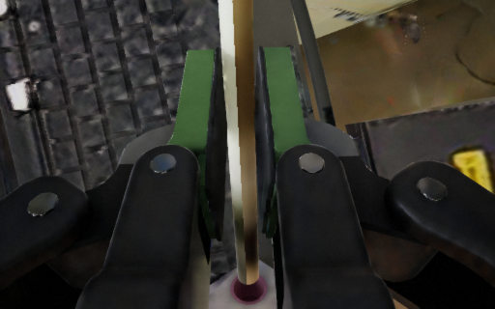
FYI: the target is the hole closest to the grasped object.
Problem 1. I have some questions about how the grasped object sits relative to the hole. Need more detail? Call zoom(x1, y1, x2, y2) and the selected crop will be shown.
zoom(180, 169, 320, 309)
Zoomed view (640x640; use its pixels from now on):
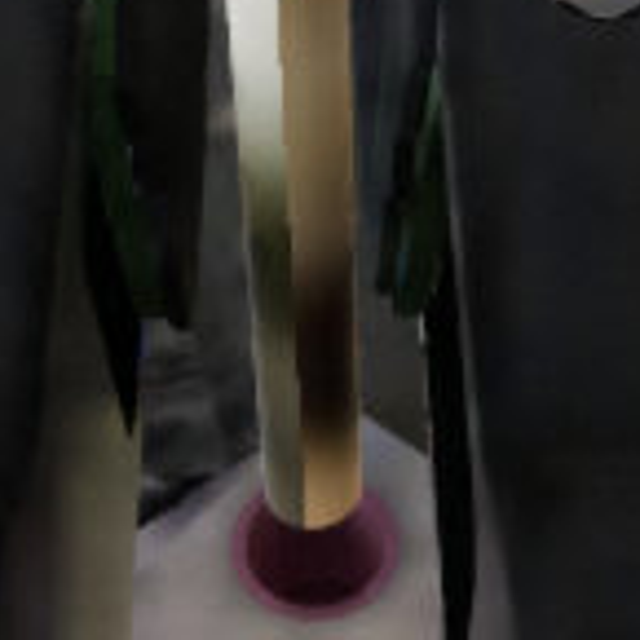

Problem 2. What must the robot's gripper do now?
It's lined up and straight, so slide it straight in.
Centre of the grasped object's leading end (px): [313, 487]
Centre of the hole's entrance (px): [315, 542]
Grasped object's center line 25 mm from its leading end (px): [303, 281]
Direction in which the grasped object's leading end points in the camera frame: [0.03, 0.87, 0.50]
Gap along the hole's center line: 7.8 mm
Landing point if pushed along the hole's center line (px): [316, 542]
